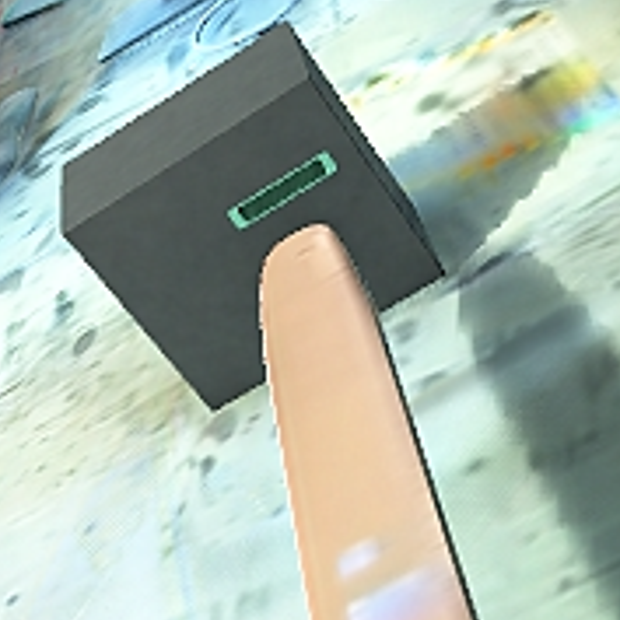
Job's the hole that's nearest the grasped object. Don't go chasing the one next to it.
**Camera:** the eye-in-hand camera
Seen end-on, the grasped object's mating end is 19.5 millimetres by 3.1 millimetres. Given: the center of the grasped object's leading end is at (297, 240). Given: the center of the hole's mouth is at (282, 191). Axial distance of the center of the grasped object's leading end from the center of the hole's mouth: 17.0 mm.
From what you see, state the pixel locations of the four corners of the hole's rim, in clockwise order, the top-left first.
(236, 209), (318, 157), (329, 172), (246, 223)

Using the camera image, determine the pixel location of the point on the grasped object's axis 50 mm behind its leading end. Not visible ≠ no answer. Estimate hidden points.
(331, 372)

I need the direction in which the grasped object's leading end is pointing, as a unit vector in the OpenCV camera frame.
[-0.06, -0.43, 0.90]

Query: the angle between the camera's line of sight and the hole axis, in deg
28.5°

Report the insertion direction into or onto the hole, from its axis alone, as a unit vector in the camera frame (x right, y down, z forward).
[-0.09, -0.47, 0.88]

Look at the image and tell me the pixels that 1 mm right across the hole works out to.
4.8

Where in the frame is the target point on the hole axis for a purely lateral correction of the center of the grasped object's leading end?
(293, 230)

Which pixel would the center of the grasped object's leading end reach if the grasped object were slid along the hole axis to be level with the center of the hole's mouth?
(285, 200)

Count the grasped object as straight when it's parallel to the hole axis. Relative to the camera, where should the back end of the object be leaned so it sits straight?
Away from the camera

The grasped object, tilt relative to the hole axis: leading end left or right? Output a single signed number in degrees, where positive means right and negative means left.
+0.8

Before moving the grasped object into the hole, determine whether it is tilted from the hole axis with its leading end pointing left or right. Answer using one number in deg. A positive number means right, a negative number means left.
+0.8

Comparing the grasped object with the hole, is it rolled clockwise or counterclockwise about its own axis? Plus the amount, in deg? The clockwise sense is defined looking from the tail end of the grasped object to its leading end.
Clockwise, 1.8°

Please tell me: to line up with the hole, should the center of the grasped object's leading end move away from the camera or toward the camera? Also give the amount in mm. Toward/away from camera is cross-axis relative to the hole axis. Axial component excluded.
Toward, 2.4 mm

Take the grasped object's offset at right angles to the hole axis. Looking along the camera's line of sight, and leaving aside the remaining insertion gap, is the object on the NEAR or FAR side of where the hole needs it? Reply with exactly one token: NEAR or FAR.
FAR
